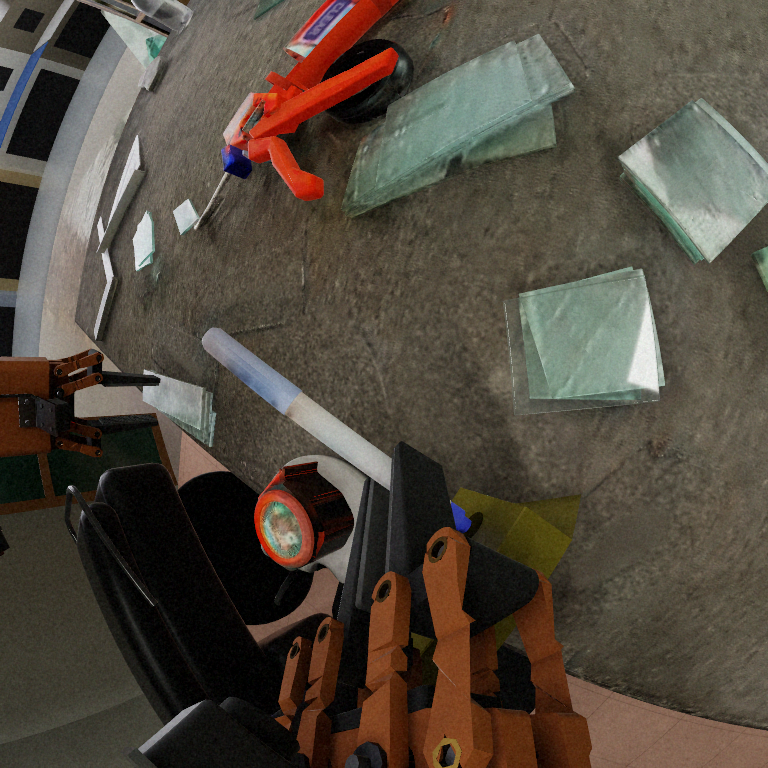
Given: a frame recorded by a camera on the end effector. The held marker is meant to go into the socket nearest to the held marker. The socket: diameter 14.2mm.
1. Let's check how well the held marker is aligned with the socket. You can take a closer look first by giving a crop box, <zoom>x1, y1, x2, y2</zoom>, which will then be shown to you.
<zoom>420, 480, 520, 580</zoom>
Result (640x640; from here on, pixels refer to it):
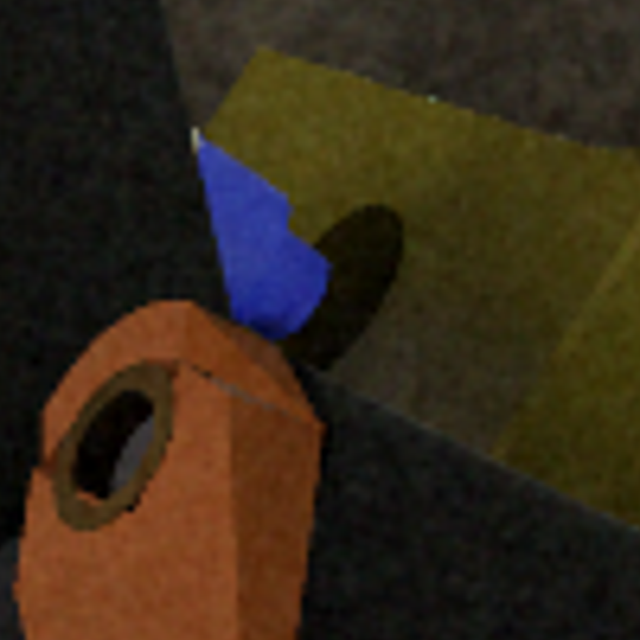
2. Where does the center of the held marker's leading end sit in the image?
[295, 298]
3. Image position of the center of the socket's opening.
[329, 295]
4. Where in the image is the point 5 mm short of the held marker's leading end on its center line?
[238, 260]
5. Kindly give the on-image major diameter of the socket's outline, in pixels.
219 px
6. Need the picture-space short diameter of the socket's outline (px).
95 px
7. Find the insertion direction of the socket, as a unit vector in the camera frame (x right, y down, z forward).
[0.80, 0.60, 0.06]
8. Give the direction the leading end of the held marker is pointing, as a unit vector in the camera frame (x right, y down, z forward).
[0.80, 0.60, 0.06]
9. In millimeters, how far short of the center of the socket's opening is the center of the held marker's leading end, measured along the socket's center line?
1.5 mm
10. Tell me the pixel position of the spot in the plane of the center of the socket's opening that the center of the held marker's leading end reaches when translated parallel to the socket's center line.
[312, 309]
